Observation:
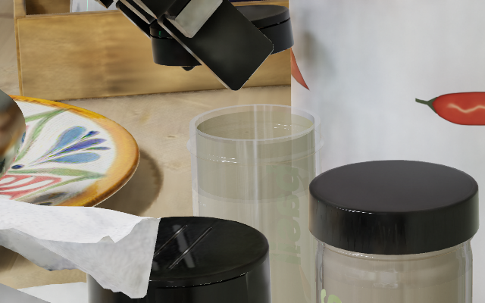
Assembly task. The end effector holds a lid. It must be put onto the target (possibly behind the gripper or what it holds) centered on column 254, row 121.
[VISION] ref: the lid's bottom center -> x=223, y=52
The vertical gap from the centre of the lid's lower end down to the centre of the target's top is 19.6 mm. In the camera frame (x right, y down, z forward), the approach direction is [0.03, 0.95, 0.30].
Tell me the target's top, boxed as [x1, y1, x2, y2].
[188, 104, 320, 140]
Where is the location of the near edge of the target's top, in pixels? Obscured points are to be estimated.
x=256, y=141
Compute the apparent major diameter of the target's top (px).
132 px
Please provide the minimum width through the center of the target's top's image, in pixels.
37 px
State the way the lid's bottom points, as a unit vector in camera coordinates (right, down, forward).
[0.12, 0.97, 0.21]
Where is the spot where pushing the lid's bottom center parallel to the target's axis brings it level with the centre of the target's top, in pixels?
x=225, y=104
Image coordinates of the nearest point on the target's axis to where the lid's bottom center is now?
x=253, y=67
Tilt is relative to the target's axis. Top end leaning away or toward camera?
away
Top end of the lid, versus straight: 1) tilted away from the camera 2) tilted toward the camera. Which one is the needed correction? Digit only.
2
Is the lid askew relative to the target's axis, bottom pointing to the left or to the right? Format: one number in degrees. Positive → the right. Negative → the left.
5
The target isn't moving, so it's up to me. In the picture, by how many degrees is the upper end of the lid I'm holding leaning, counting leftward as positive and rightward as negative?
5°
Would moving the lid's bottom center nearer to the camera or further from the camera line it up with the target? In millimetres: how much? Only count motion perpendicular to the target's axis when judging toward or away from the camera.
Nearer, 24 mm
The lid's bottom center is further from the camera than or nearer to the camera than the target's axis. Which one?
Further
